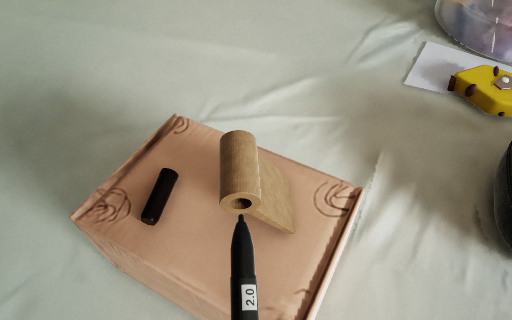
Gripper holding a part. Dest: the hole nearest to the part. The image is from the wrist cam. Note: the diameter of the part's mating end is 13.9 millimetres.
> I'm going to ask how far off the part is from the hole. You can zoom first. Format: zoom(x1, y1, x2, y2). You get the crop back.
zoom(170, 160, 330, 320)
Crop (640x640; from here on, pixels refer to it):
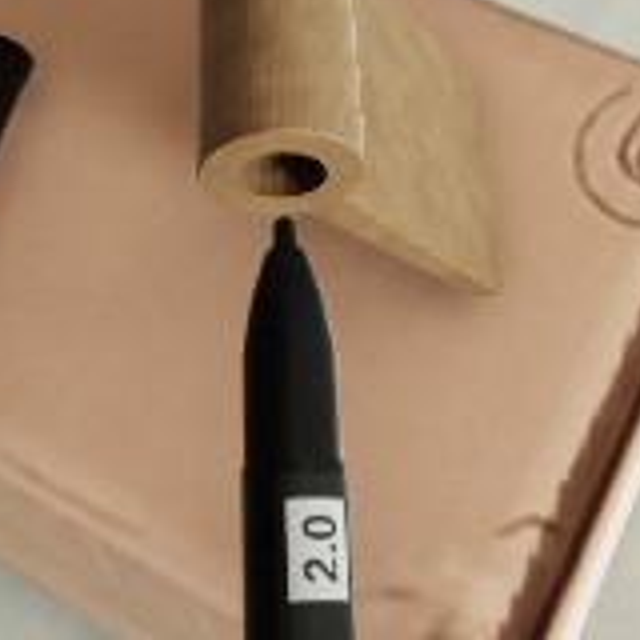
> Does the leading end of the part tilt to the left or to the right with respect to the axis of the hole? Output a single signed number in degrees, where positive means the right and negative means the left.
+0.2
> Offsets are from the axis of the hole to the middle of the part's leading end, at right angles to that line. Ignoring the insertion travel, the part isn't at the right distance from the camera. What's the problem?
It's too close to the camera.
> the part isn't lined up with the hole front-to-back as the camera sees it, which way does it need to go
back, away from the camera
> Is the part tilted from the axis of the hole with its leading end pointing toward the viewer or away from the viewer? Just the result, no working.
toward
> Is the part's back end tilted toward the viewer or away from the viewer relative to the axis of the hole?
away
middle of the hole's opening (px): [282, 175]
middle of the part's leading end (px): [283, 213]
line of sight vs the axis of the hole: 60.4 deg
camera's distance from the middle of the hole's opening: 22.4 cm
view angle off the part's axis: 70.3 deg
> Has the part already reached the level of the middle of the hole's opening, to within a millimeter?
no
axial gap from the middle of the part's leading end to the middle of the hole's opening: 1.1 cm
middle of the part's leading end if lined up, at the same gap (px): [284, 236]
